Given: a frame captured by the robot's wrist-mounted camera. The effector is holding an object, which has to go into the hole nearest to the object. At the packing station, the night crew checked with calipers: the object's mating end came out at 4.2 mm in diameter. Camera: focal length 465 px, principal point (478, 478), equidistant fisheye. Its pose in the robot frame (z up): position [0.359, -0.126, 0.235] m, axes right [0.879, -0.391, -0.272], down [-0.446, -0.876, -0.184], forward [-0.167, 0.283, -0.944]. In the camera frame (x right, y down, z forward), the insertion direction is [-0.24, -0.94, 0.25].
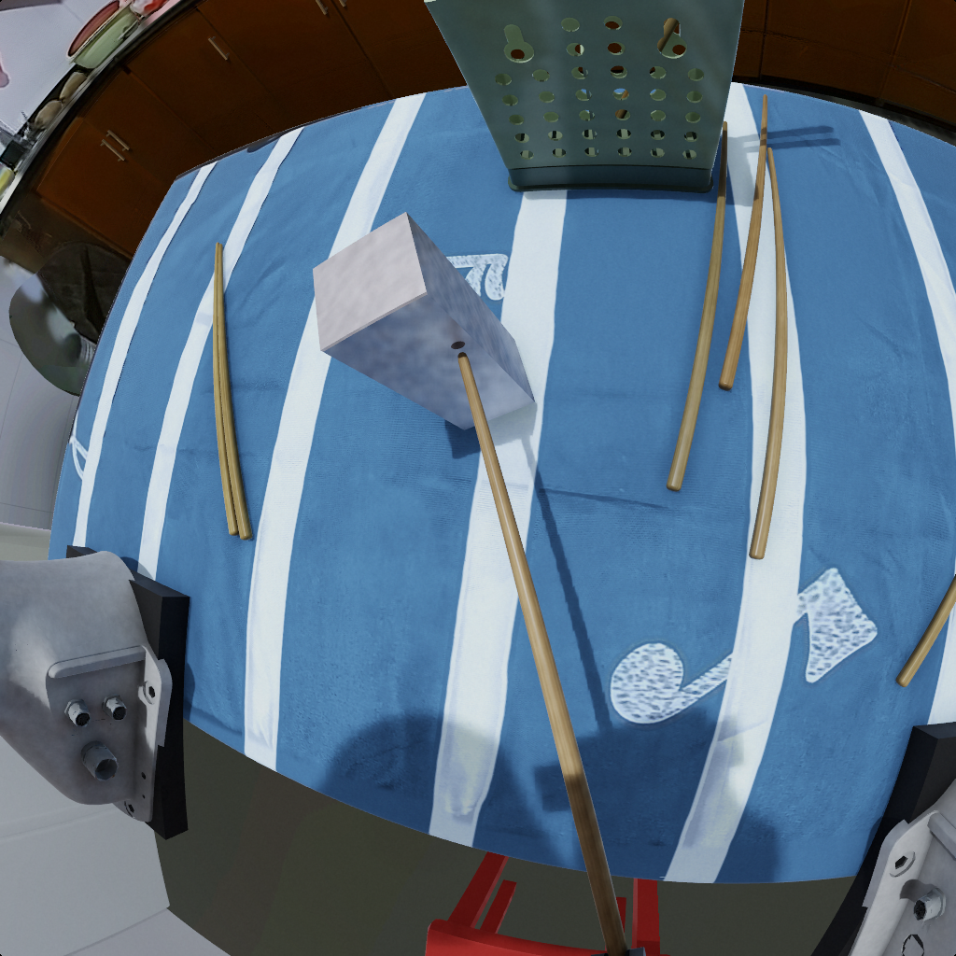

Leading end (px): (461, 353)
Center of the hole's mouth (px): (458, 345)
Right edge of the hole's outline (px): (465, 343)
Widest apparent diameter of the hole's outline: 15 px
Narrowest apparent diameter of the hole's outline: 7 px
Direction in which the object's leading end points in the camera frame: [-0.24, -0.93, 0.27]
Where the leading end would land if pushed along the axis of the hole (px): (460, 349)
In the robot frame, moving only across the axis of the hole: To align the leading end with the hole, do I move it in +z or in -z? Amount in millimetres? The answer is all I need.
3 mm +z
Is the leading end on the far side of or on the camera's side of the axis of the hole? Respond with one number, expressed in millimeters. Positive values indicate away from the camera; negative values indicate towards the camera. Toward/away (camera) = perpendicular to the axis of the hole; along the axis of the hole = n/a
3
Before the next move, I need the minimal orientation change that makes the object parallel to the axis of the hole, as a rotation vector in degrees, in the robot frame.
[1, 0, 0]
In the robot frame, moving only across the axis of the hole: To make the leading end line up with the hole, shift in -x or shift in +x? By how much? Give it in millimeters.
0 mm
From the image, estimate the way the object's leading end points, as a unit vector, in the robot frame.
[0.16, 0.99, -0.02]
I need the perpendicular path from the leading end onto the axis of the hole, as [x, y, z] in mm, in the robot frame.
[0.2, 0.0, 3.3]
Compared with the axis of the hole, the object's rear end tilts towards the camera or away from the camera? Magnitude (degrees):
1° towards
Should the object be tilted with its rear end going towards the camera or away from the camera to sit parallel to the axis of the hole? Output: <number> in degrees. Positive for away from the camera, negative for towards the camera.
1
